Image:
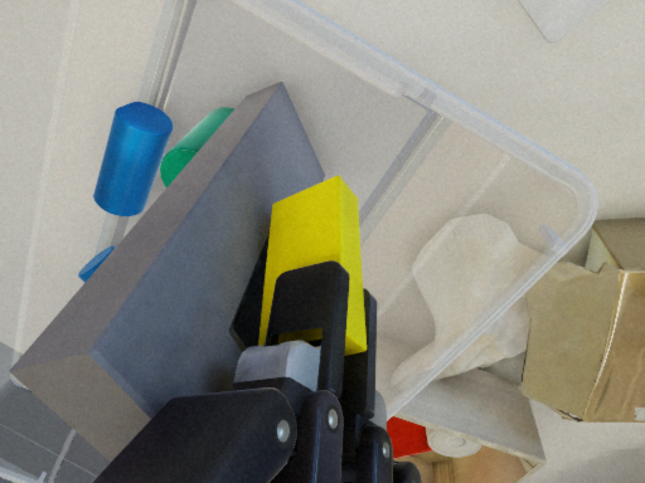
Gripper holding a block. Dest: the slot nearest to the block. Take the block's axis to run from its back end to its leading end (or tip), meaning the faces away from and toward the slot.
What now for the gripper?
Tilt the block's back end 4° toward the bottom of the picture and 6° away from the viewer, pivoting on its leading end. Twist it 19° clockwise, as seen from its back end. Move the block 0.007 m away from the viewer. Then guide it straight in.
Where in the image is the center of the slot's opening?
(270,281)
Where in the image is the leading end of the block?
(277,280)
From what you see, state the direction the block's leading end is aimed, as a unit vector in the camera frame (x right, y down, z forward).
[-0.85, 0.32, 0.42]
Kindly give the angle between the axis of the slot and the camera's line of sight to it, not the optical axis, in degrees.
64°
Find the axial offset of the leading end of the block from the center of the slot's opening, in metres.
0.006 m
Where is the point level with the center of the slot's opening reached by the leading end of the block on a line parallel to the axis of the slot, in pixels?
(261,284)
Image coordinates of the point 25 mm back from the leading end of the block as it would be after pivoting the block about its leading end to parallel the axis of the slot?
(346,262)
